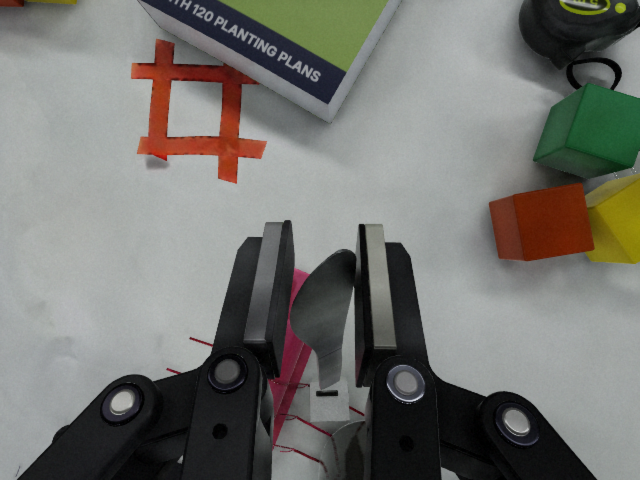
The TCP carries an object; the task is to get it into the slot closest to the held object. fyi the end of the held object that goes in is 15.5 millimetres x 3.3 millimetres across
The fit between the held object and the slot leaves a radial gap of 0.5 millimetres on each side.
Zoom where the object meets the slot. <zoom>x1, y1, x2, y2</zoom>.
<zoom>270, 350, 370, 450</zoom>
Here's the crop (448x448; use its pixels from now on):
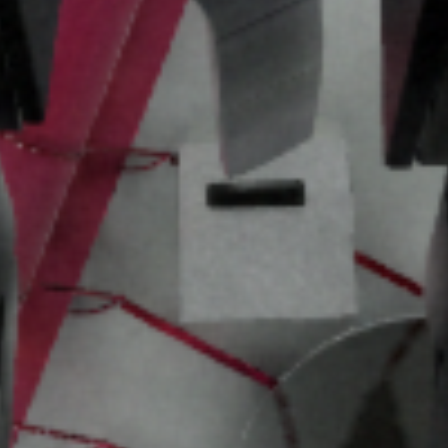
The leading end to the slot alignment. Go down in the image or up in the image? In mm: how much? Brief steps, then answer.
Leading end at [267, 151], slot at [255, 194]
Gap along the axis ≈ 15.5 mm
Pushed straight in, it lands at [267, 159]
Its miss has a component of 34.9 px up in the image
Scale that way ≈ 6.38 px/mm
Offset = 34.9 / 6.38 = 5.5 mm
Answer: 5.5 mm down
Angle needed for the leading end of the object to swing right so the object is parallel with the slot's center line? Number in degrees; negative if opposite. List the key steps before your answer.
Leading end at [267, 151]
50 mm back along its center line: [263, 103]
If it were straight, that would be at [268, 118]
The difference has a component of 5.1 px left
At about 7.44 px/mm, that's 5.1 / 7.44 = 0.7 mm
Its back end leans asin(0.7 / 50) = 1° that way, so its leading end points right
Answer: -1
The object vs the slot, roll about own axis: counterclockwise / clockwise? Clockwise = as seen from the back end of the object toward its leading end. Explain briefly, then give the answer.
Across its leading end, its midline runs from [232, 169] to [302, 132]
Matched to the slot, that would run from [228, 152] to [306, 149]
So it's rolled about 24° counterclockwise
Answer: counterclockwise
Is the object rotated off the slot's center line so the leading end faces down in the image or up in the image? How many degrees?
2 deg down
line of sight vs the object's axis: 7 deg
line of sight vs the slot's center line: 4 deg
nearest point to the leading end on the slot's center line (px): [255, 187]
